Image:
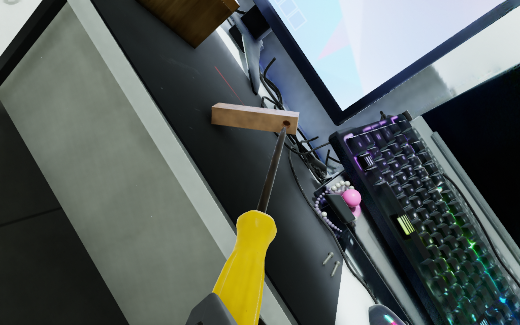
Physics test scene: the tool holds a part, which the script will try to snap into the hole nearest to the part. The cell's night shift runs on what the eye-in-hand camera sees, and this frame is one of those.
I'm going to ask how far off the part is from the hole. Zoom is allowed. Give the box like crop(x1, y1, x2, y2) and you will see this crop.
crop(230, 70, 330, 170)
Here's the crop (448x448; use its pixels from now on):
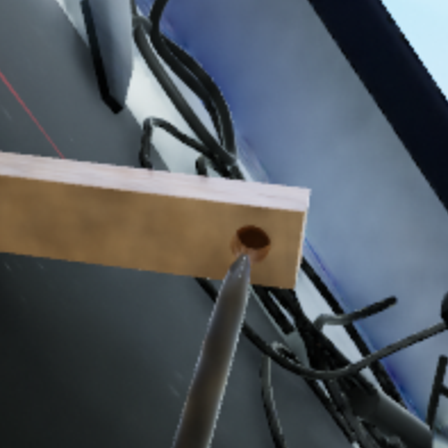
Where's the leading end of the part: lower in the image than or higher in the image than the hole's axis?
higher
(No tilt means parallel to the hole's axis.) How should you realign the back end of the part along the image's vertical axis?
Tilt it up
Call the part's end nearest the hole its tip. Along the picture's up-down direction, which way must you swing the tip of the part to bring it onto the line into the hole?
Downward
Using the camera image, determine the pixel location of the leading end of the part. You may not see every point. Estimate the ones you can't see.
(244, 255)
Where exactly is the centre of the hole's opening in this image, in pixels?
(250, 245)
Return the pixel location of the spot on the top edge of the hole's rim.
(250, 225)
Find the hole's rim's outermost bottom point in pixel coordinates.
(249, 264)
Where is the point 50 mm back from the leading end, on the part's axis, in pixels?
(201, 408)
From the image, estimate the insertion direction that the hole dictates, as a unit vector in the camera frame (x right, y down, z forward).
[0.17, -0.34, 0.92]
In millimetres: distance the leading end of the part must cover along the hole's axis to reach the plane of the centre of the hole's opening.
Can't tell exactly from nearly end-on: roughly 0 to 28 mm. A look from the side would help.
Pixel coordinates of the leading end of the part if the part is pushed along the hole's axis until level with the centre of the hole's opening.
(250, 241)
